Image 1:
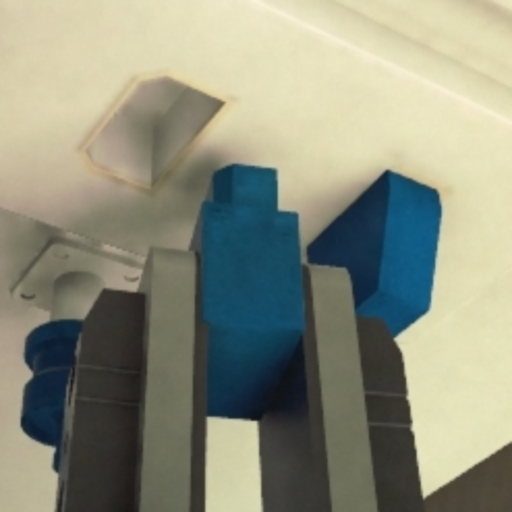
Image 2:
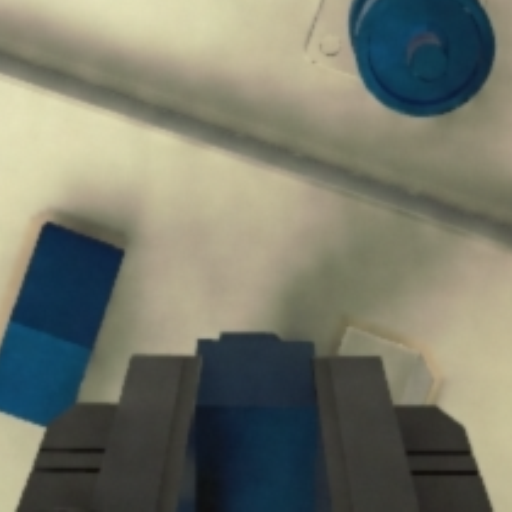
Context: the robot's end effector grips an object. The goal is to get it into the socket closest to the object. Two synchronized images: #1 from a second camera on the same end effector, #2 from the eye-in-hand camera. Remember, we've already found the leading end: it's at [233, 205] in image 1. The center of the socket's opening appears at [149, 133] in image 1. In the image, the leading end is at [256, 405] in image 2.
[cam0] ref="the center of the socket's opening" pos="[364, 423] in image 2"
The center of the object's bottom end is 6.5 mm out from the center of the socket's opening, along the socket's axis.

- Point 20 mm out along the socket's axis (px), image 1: [146, 255]
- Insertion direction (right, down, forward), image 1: [-0.06, -0.76, 0.64]
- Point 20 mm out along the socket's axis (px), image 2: [376, 502]
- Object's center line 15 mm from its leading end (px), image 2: [256, 464]
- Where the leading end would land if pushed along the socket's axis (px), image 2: [257, 382]
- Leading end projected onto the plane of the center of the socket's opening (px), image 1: [232, 168]
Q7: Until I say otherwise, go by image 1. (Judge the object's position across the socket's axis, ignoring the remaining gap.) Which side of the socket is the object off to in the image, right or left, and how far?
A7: Right, 11.0 mm
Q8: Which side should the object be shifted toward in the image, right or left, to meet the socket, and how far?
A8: Left, 11.0 mm
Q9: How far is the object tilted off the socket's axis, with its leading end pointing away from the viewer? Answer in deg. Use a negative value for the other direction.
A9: 0
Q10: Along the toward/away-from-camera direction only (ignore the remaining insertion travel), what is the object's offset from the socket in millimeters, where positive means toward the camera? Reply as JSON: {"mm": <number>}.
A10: {"mm": -6.9}
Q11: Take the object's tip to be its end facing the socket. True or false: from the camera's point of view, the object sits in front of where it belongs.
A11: False
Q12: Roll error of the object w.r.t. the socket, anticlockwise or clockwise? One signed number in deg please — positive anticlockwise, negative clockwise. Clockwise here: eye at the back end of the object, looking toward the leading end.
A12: 19
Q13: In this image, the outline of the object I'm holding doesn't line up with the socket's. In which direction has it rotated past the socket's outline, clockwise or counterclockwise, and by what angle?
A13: Counterclockwise, 19°.
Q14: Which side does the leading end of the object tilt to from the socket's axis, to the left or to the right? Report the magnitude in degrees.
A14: 1° right
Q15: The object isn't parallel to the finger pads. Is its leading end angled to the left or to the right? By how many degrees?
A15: 0°
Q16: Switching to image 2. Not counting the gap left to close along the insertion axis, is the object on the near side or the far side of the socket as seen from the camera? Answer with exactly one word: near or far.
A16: near
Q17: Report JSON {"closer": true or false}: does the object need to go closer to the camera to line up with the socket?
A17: {"closer": false}
